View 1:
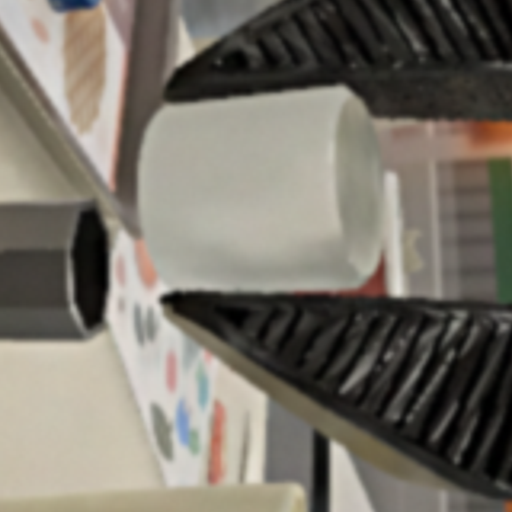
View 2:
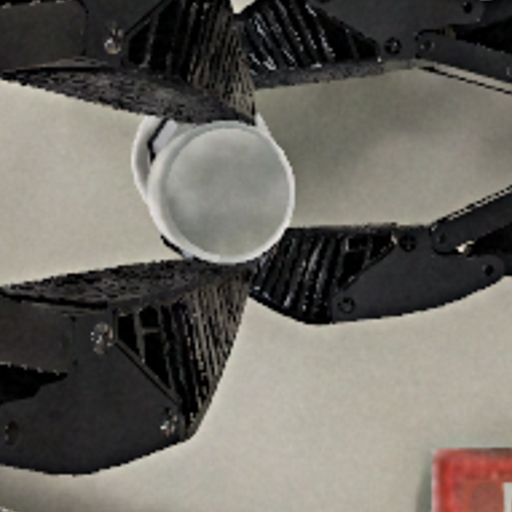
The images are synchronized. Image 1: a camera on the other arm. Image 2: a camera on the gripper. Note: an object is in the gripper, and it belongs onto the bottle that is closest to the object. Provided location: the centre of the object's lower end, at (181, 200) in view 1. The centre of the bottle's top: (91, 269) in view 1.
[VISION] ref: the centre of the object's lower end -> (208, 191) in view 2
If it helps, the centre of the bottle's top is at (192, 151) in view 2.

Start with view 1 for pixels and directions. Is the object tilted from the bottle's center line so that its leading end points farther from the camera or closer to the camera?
farther
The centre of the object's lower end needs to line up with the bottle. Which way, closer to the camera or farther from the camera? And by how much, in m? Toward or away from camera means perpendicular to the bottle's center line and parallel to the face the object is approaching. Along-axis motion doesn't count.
farther, 0.0033 m
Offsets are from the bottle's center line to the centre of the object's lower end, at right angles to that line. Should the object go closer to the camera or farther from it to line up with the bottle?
Farther
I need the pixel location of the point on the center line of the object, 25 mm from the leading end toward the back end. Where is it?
(351, 186)
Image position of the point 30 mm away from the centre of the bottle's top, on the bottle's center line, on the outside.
(293, 265)
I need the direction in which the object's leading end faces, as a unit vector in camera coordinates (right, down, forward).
[-0.90, 0.08, 0.43]
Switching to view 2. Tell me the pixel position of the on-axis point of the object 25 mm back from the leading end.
(227, 192)
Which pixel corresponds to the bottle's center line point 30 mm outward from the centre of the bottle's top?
(183, 144)
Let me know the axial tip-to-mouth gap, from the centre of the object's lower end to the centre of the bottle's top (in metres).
0.0148 m
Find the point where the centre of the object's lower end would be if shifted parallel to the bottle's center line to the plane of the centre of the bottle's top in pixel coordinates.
(211, 191)
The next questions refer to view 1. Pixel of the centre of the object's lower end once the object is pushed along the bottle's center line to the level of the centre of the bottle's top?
(82, 203)
